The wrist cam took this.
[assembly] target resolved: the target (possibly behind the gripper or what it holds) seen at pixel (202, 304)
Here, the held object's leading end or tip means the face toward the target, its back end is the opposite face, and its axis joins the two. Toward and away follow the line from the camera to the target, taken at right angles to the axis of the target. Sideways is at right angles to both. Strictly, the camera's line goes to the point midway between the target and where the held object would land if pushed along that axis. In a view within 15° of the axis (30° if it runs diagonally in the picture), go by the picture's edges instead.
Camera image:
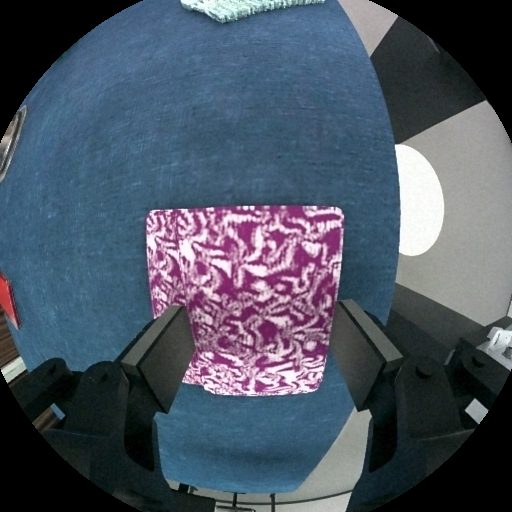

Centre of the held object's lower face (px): (261, 323)
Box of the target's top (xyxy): [146, 209, 269, 377]
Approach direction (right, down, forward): [0.02, -0.15, 0.99]
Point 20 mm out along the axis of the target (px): (187, 323)
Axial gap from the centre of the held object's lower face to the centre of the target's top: 12.9 mm
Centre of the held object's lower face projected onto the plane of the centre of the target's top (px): (261, 310)

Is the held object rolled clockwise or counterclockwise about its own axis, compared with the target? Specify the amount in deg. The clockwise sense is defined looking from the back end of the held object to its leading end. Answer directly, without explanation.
4 degrees counterclockwise

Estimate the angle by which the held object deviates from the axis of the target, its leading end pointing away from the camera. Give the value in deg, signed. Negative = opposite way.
-5

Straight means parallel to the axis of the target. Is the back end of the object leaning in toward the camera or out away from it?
away

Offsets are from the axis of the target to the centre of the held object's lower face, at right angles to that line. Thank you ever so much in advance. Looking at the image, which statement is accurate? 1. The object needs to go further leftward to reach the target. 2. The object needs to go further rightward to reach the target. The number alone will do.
1

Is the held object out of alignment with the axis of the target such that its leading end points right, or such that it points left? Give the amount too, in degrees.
2 degrees left

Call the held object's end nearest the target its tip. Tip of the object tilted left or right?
Left
